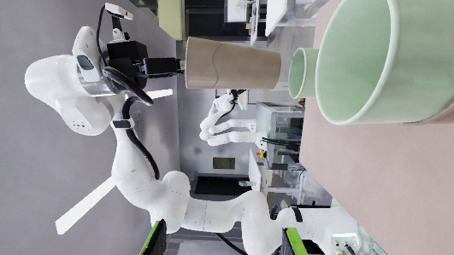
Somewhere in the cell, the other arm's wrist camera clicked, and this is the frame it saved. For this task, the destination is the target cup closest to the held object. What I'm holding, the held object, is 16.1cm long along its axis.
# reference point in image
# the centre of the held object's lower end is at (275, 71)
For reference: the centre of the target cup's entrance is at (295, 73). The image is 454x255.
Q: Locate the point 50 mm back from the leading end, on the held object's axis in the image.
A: (248, 68)
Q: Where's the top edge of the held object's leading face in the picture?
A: (278, 52)
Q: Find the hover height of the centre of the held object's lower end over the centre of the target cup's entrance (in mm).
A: 37 mm
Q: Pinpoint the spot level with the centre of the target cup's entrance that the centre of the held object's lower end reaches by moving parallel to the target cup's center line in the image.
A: (295, 71)
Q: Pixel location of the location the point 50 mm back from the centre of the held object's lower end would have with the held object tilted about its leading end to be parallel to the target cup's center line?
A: (248, 71)
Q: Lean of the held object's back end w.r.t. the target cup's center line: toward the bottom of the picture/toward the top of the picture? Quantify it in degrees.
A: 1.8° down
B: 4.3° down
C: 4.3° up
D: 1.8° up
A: C
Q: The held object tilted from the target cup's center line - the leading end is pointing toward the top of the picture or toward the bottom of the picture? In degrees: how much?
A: down, 4.3°
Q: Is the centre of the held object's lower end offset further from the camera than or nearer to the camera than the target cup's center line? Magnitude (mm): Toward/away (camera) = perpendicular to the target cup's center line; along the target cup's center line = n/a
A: Hard to tell from this view: somewhere between 7 mm nearer and 17 mm further. I'd look again from closer, or from another side.
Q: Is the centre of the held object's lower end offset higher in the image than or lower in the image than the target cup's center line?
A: higher
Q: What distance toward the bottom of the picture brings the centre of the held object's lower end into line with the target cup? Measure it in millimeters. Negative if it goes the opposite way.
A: 4
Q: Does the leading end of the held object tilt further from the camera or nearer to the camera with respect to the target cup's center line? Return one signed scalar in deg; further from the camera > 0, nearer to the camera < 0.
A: 3.3
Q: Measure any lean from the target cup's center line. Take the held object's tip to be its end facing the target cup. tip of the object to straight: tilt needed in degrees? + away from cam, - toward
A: -3.3°
